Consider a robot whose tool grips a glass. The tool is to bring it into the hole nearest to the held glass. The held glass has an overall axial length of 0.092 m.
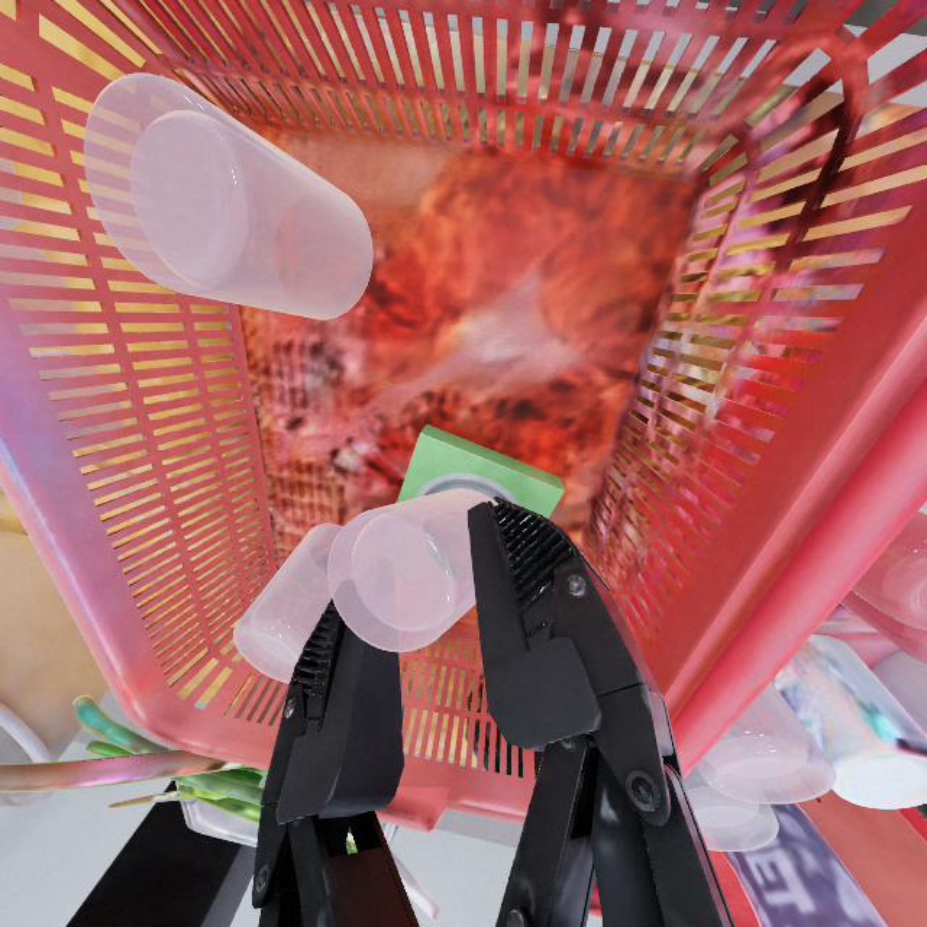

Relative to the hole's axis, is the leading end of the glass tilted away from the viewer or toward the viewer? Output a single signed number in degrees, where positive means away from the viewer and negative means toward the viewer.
+24

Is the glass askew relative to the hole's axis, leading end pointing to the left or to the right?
Right

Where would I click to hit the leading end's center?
[466, 536]

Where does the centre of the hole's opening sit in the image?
[468, 521]

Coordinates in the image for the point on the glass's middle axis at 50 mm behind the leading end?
[432, 553]

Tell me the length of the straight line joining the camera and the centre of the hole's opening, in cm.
21.4 cm

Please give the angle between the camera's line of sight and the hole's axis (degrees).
34°

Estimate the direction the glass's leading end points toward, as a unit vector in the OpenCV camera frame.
[0.34, 0.06, 0.94]

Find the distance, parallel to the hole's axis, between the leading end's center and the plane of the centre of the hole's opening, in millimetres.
16.8 mm

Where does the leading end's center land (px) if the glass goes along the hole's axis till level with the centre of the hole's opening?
[469, 521]

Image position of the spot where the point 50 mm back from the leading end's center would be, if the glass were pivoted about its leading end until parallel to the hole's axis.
[456, 599]
